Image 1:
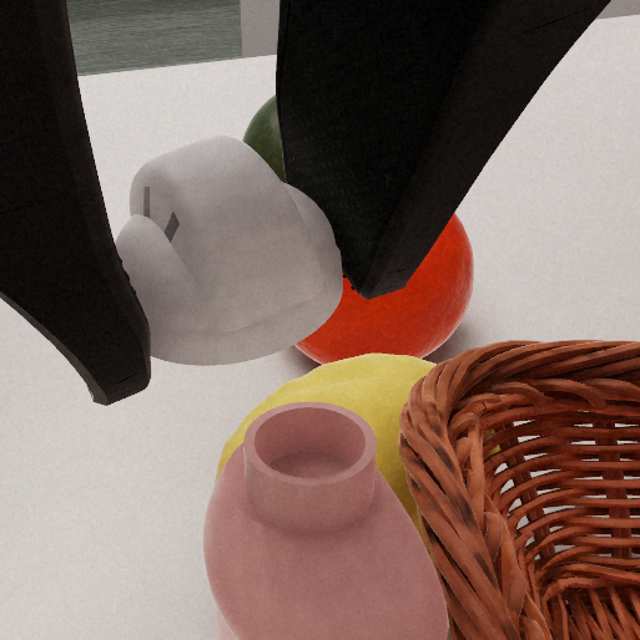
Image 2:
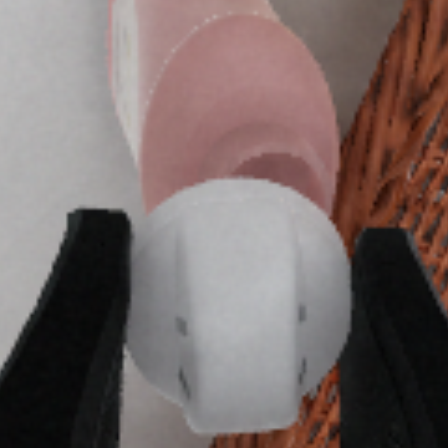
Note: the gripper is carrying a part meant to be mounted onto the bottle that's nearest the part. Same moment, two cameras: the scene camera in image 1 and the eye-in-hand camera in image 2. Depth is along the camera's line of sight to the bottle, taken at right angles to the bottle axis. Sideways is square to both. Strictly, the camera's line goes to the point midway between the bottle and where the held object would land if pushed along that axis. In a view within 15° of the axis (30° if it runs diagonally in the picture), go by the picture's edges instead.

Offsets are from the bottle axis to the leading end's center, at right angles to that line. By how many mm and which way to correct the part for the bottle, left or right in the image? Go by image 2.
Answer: 8.6 mm right
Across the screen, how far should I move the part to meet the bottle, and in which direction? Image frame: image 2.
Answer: 8.6 mm to the right
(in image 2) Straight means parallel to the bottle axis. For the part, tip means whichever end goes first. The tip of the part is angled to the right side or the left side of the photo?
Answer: It is angled to the right side.
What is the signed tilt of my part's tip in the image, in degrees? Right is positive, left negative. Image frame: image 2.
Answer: 7°
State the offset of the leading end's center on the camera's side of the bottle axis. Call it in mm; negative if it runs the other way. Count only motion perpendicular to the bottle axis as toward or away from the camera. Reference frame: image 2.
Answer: 5.8
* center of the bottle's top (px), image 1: (309, 440)
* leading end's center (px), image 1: (229, 299)
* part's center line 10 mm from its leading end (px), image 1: (216, 228)
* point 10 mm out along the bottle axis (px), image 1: (309, 384)
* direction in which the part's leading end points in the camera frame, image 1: [0.16, 0.74, 0.65]
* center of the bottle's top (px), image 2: (271, 204)
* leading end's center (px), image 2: (234, 281)
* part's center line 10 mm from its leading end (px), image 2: (240, 326)
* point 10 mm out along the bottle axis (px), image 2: (286, 234)
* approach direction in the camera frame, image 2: [-0.22, -0.24, 0.95]
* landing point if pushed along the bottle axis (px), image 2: (202, 196)
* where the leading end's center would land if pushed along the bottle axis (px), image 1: (239, 454)
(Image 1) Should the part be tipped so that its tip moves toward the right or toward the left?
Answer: Its tip should move toward the left.
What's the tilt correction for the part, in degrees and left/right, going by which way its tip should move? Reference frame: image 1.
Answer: 5° left
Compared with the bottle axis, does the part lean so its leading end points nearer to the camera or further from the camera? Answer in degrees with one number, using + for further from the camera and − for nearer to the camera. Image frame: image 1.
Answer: 4
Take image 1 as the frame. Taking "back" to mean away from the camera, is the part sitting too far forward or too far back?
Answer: too far forward
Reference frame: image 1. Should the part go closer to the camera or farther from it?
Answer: Farther
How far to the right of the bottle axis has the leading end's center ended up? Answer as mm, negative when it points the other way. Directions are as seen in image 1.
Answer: -10.1
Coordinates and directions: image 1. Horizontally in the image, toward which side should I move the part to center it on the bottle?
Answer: The right.
